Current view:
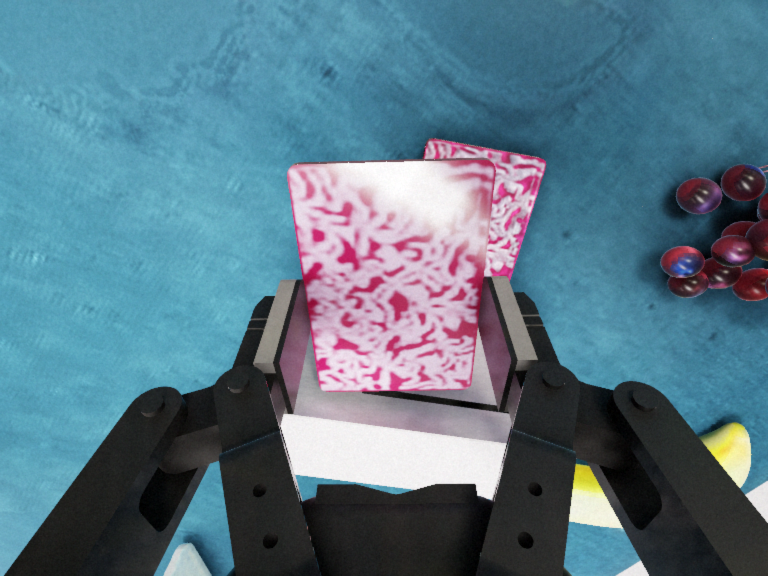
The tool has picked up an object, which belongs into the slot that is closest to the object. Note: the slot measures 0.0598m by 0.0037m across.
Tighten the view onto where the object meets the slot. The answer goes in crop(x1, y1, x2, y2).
crop(160, 136, 600, 576)
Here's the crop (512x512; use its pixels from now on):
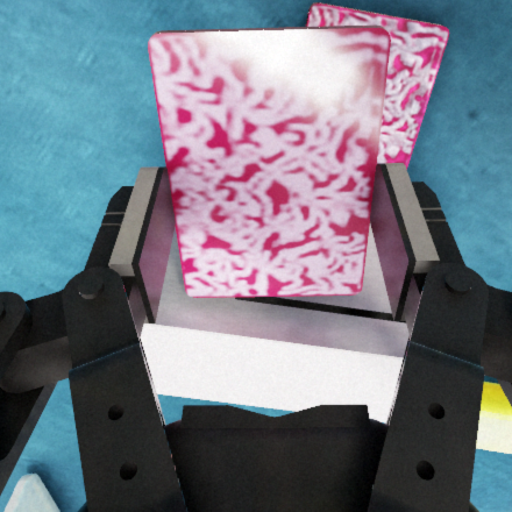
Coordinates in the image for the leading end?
(273, 294)
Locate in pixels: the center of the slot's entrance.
(332, 309)
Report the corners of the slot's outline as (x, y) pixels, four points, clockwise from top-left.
(250, 294), (411, 316), (414, 323), (250, 300)
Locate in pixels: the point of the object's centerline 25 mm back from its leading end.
(272, 236)
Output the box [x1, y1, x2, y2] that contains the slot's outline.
[250, 294, 414, 323]
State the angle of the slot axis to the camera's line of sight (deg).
53.6
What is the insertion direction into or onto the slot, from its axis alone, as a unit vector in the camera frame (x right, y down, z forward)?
[-0.17, 0.90, 0.40]
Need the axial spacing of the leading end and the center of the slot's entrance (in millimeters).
8
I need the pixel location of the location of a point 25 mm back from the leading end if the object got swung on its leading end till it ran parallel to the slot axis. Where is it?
(287, 230)
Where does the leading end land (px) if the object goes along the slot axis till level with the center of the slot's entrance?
(269, 313)
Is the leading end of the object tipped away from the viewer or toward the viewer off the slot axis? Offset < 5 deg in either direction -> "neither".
Away
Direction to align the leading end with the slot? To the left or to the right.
Right
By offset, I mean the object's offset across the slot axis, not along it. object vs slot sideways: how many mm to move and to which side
21 mm, right
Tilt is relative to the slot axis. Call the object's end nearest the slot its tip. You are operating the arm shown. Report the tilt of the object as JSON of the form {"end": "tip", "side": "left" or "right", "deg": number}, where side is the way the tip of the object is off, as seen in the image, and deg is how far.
{"end": "tip", "side": "right", "deg": 8.8}
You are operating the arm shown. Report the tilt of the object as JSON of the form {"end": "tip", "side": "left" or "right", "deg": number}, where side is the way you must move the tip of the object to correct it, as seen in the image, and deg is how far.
{"end": "tip", "side": "left", "deg": 8.8}
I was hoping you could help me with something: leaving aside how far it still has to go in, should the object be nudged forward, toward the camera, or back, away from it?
back
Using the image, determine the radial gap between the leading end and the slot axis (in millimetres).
24
